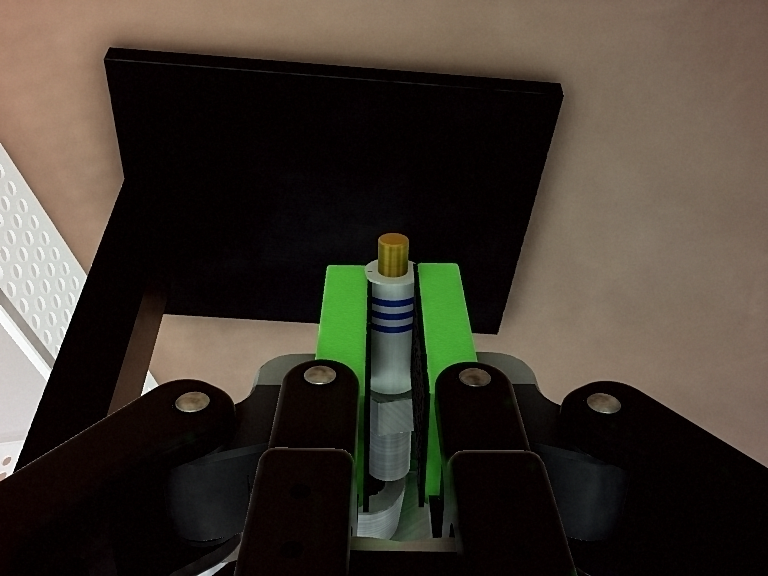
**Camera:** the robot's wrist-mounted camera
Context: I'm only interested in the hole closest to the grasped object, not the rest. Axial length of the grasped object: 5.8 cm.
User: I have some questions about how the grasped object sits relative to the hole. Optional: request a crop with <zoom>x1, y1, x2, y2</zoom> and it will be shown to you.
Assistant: <zoom>300, 310, 500, 510</zoom>
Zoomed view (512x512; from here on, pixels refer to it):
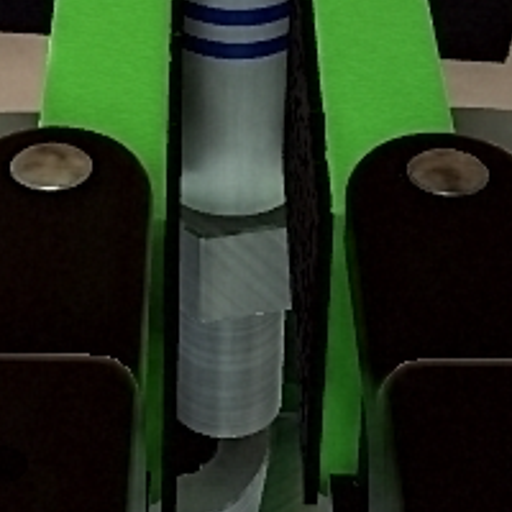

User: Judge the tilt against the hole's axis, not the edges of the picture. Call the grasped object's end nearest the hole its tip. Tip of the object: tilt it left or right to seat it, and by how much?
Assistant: Left by 5°

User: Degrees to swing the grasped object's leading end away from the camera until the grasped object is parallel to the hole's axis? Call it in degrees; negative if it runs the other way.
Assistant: 14

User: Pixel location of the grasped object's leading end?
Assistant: (225, 402)

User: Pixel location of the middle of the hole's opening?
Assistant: (163, 425)

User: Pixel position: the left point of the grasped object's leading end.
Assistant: (169, 398)

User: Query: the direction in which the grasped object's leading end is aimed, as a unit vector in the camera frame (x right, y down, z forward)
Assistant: [-0.02, 0.88, 0.48]

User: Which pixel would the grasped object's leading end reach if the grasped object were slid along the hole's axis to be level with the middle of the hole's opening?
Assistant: (221, 430)

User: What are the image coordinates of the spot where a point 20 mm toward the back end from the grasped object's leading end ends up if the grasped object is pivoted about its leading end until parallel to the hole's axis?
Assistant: (246, 265)
